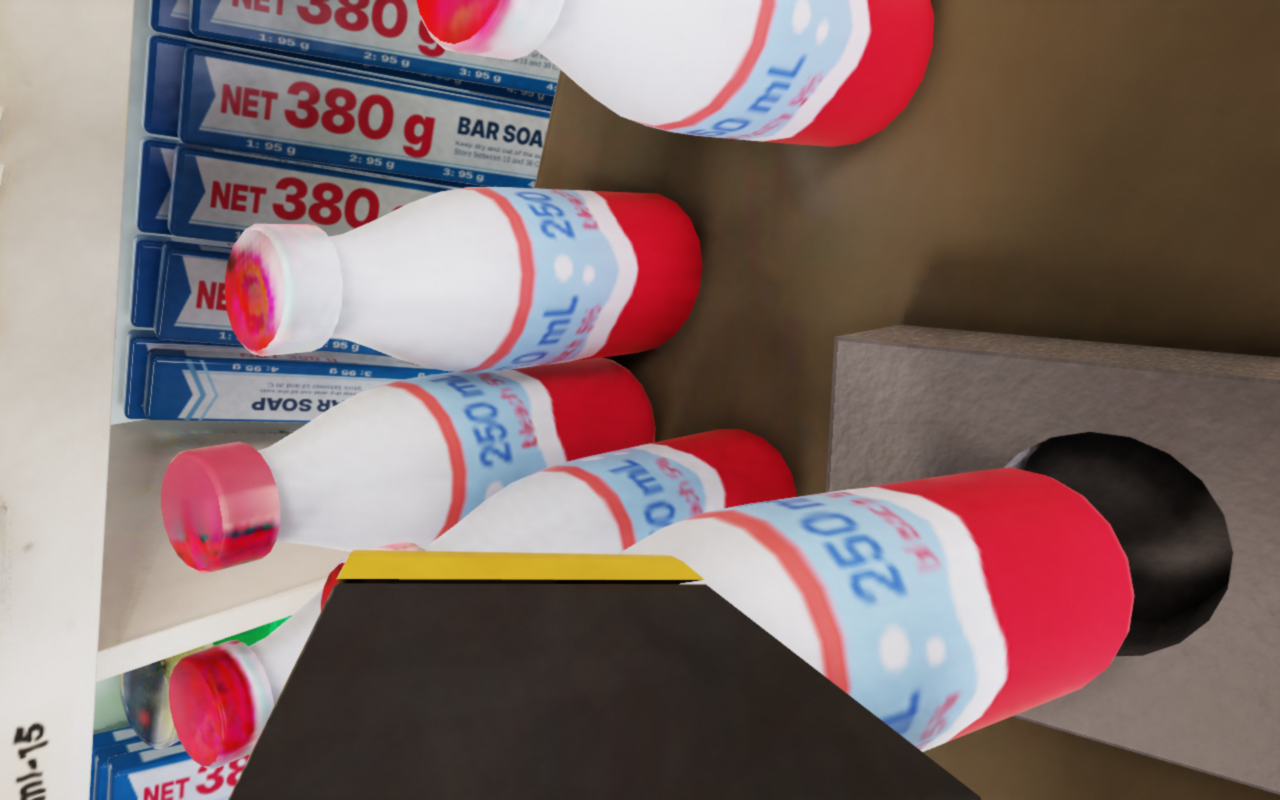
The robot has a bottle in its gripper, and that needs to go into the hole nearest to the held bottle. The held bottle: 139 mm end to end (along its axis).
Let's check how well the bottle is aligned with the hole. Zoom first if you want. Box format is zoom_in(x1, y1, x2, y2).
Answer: zoom_in(630, 150, 1280, 800)
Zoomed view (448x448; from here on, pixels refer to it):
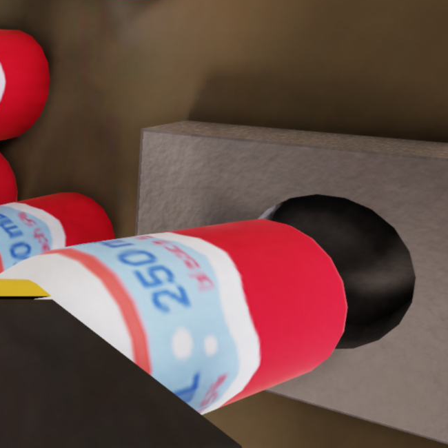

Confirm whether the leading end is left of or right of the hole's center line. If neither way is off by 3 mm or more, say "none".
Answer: Left

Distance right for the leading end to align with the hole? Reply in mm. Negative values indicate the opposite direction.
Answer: 11

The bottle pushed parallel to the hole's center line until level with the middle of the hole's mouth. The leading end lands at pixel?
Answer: (281, 287)

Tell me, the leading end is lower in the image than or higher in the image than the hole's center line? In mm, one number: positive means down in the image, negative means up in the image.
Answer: 7

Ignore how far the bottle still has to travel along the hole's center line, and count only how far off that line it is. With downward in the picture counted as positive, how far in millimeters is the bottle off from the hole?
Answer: +7 mm

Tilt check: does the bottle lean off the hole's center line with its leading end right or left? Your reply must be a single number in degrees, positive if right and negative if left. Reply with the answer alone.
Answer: 16.4

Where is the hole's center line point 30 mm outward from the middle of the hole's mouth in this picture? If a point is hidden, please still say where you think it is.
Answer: (293, 300)

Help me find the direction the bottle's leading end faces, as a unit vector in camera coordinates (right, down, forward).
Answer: [0.79, -0.04, 0.61]

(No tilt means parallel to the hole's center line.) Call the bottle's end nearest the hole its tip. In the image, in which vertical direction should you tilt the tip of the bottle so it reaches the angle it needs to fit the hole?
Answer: Up

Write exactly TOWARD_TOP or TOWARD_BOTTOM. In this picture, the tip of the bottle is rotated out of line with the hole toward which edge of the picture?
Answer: TOWARD_BOTTOM

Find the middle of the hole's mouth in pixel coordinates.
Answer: (321, 272)

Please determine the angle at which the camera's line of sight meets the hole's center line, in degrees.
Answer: 19.4 degrees

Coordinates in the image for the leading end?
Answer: (273, 294)
